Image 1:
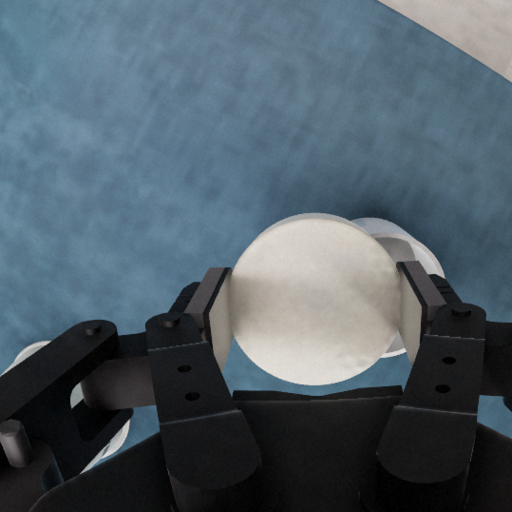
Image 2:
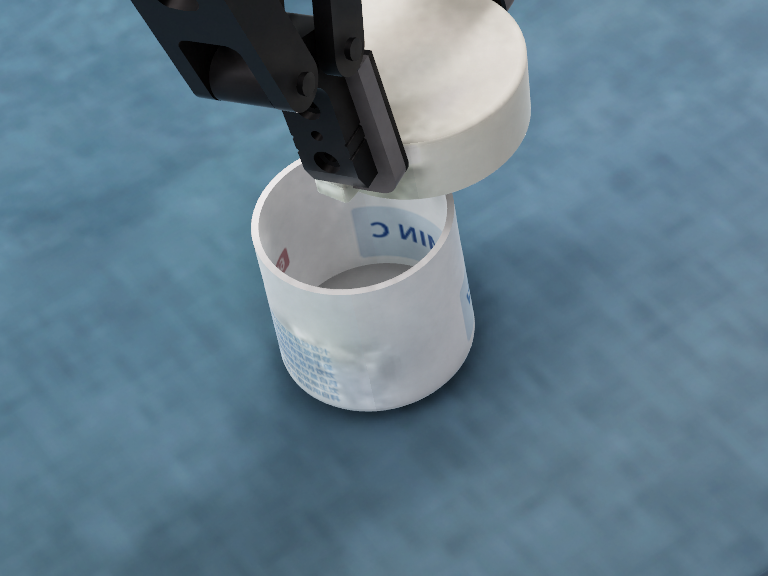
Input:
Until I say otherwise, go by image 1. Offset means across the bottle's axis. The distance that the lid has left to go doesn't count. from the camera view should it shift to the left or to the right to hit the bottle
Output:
to the right
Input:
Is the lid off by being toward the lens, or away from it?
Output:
Toward the lens, 14.4 mm.
